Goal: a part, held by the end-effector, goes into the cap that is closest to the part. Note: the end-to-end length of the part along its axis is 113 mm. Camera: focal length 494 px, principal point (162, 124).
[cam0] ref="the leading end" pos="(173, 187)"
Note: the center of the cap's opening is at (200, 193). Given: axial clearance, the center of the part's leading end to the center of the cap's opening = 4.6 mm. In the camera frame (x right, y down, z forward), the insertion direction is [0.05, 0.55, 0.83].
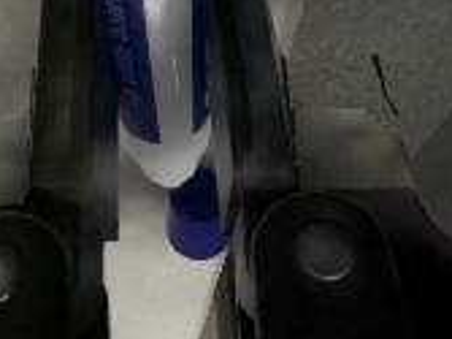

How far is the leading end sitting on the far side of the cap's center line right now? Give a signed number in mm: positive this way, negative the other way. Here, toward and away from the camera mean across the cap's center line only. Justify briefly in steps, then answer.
Leading end at (173, 187), cap at (200, 193)
Gap along the axis ≈ 4.6 mm
Pushed straight in, it lands at (173, 195)
Its miss has a component of 1.8 px toward the camera
Scale that way ≈ 3.71 px/mm
Offset = 1.8 / 3.71 = 0.5 mm
=> -0.5
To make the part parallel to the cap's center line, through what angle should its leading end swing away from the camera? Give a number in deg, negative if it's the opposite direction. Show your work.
Leading end at (173, 187)
50 mm back along its center line: (159, 46)
If it were straight, that would be at (162, 44)
The difference has a component of 2.1 px toward the camera
At about 4.85 px/mm, that's 2.1 / 4.85 = 0.4 mm
Its tail end leans asin(0.4 / 50) = 0° that way
=> 0
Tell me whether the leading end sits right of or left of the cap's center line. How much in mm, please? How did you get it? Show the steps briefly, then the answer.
Leading end at (173, 187), cap at (200, 193)
Gap along the axis ≈ 4.6 mm
Pushed straight in, it lands at (173, 195)
Its miss has a component of 26.5 px left
Scale that way ≈ 4.06 px/mm
Offset = 26.5 / 4.06 = 6.5 mm
=> Left, 6.5 mm
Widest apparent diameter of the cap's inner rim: 55 px
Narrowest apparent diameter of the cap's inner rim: 49 px
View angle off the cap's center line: 25°
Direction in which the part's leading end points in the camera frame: [0.06, 0.54, 0.84]
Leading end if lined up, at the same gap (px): (200, 185)
